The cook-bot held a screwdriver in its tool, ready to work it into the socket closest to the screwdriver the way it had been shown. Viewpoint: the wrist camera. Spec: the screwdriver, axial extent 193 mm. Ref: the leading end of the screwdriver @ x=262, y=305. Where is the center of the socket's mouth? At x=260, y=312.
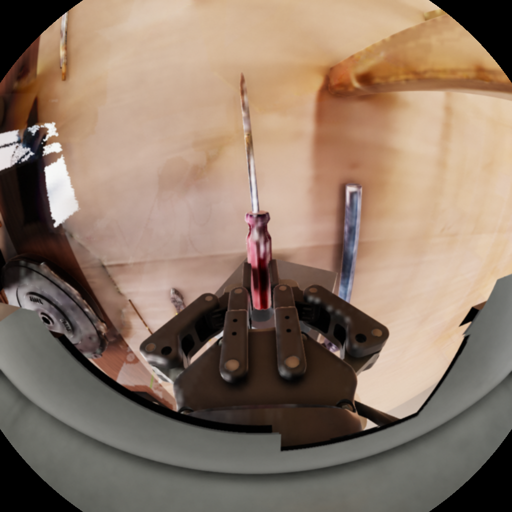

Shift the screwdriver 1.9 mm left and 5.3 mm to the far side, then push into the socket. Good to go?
Not yet. That move goes the wrong way. Swing the screwdriver's tail end 11° to the near side, pivoting on its leading end. Move the screwdriver 1.9 mm left and 5.3 mm to the near side. Then push it straight in.
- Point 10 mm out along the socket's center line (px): x=260, y=304
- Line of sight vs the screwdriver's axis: 53°
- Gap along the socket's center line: 3.0 mm
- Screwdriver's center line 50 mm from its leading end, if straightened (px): x=258, y=260
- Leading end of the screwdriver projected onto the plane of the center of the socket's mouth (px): x=262, y=307
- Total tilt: 11°
